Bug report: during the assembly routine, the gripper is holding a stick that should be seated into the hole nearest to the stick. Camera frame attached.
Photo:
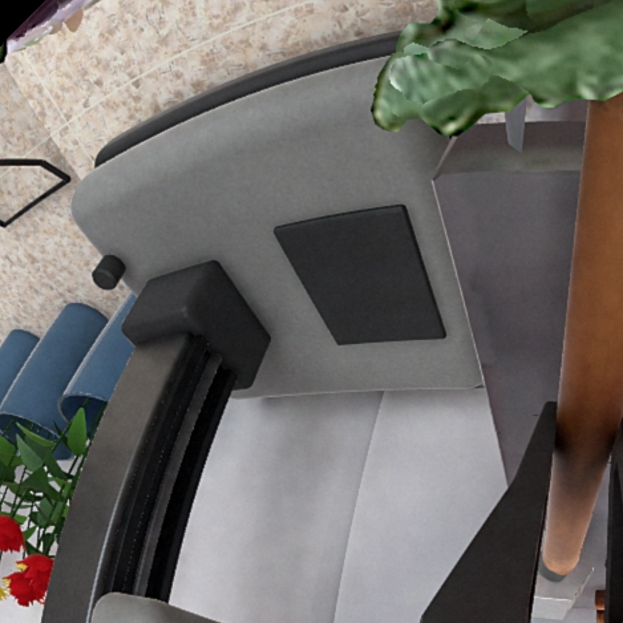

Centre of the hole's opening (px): [553, 564]
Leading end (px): [560, 556]
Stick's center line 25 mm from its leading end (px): [563, 541]
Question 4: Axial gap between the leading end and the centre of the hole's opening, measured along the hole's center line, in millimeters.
Hard to tell at this size: about 4 to 34 mm. A closer look would settle it.
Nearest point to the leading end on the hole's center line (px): [557, 548]
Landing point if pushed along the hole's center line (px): [556, 571]
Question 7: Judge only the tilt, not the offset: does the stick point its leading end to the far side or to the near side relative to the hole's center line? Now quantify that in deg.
0°
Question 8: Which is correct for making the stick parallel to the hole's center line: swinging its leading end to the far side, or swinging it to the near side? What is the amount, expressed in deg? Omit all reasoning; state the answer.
0°
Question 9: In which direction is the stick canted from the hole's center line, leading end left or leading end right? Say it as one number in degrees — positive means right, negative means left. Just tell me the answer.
1
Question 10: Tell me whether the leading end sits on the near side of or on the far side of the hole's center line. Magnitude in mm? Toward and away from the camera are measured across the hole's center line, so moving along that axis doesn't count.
3.8 mm to the near side
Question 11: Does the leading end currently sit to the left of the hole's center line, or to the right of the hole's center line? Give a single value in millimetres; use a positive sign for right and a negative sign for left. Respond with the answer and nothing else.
2.5
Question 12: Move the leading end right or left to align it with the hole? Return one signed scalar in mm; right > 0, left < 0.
-2.5
